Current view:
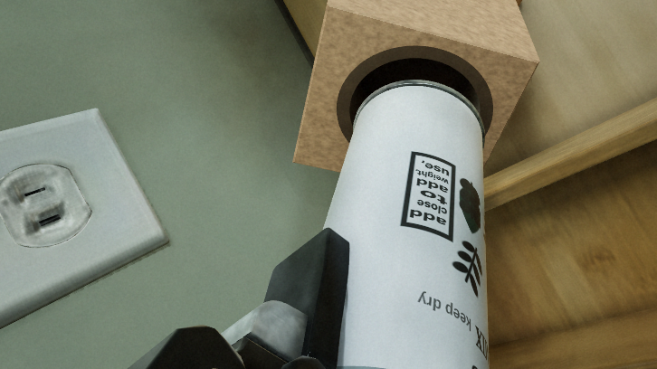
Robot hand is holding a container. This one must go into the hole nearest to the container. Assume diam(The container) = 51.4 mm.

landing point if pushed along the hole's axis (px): (417, 100)
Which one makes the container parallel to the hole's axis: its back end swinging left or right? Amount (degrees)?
right, 5°
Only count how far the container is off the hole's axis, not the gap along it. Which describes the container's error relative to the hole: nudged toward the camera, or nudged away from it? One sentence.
It's nudged toward the camera.
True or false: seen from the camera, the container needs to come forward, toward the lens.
False
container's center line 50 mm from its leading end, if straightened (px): (420, 236)
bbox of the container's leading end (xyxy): [353, 79, 484, 183]
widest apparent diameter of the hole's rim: 130 px
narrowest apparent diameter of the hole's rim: 104 px
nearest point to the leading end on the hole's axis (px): (415, 149)
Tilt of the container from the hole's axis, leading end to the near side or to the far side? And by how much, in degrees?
far side, 1°
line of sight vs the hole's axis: 37°
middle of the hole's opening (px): (414, 114)
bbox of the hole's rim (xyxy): [349, 58, 479, 162]
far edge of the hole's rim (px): (415, 162)
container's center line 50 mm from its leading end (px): (405, 233)
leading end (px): (418, 135)
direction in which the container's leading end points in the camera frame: [0.10, -0.57, 0.82]
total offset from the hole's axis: 7.5 mm
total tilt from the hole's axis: 6°
